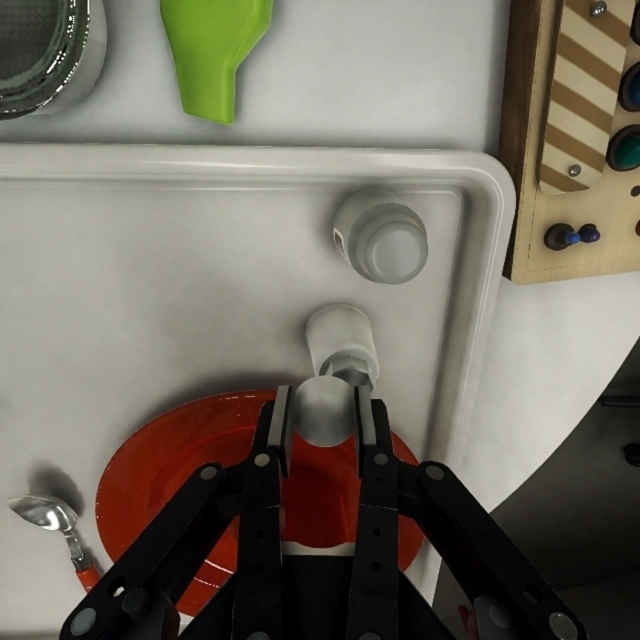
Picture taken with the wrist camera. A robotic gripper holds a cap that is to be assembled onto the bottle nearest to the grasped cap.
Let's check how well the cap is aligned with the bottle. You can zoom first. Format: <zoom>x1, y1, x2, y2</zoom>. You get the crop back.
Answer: <zoom>220, 320, 420, 520</zoom>
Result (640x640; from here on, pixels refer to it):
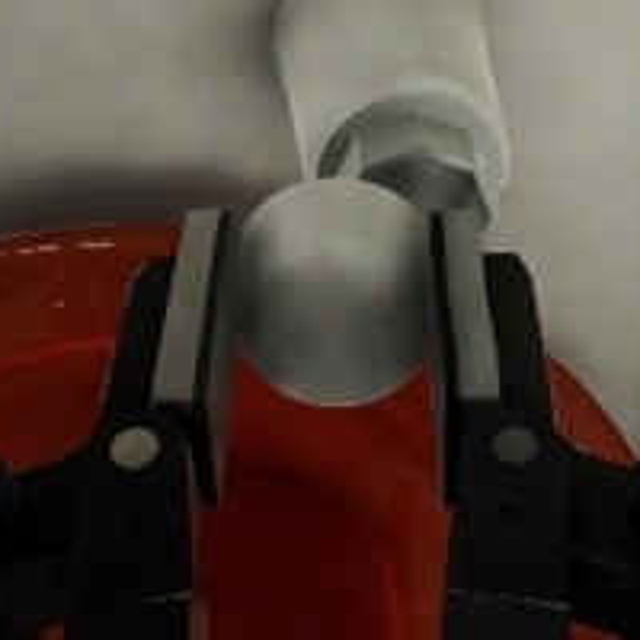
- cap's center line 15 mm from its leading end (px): (334, 331)
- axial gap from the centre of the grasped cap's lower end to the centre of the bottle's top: 11 mm
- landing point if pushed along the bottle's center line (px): (332, 229)

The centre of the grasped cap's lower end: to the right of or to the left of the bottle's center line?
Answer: left

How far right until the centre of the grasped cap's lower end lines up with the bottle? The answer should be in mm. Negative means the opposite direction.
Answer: 14
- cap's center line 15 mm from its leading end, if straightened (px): (344, 335)
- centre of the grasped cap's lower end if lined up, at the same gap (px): (428, 258)

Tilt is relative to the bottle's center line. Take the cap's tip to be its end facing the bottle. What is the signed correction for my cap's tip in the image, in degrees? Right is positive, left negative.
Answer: -5°

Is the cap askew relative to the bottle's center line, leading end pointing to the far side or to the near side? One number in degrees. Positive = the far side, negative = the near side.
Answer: 4

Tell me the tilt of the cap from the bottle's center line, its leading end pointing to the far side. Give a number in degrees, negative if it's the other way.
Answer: 4
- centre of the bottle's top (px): (419, 217)
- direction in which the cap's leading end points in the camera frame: [0.04, -0.35, 0.93]
